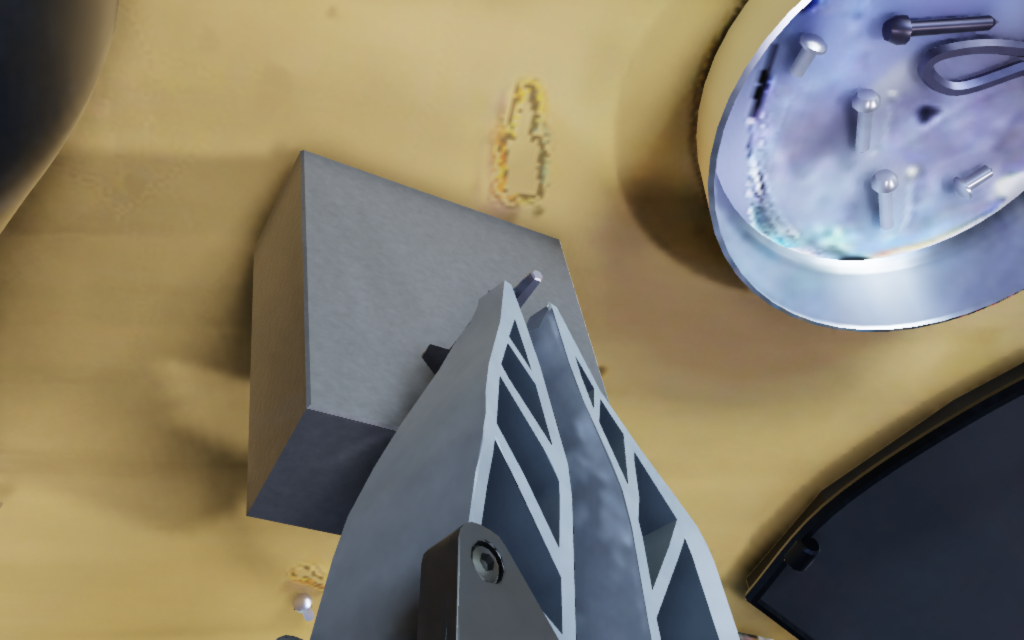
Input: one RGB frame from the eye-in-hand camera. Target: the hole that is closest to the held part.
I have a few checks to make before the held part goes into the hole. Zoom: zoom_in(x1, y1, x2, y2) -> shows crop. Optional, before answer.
zoom_in(310, 190, 600, 480)
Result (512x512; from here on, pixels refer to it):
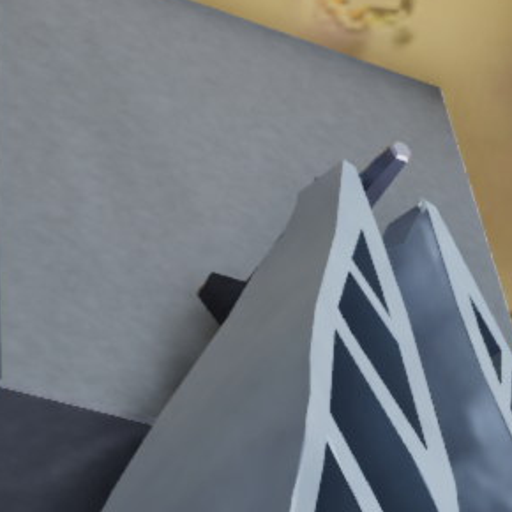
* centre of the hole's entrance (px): (236, 304)
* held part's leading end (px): (261, 318)
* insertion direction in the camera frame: [-0.47, 0.71, 0.52]
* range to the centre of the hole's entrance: 18.3 cm
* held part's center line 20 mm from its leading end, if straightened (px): (368, 154)
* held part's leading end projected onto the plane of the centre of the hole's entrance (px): (250, 336)
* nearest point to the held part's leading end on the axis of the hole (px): (247, 286)
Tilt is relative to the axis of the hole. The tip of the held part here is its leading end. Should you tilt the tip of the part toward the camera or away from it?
toward
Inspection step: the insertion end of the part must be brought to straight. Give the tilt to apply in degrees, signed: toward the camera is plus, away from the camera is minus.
9°
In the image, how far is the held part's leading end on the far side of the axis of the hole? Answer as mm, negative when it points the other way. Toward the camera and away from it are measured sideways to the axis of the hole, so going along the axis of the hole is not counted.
-3
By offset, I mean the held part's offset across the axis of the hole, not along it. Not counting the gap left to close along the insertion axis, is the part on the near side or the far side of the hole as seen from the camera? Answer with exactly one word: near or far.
near
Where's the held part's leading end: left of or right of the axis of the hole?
right
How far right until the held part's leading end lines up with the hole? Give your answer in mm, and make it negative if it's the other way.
-3
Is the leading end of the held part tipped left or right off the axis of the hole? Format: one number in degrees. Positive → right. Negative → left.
-4
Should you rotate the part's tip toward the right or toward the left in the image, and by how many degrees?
Toward the right, 4°
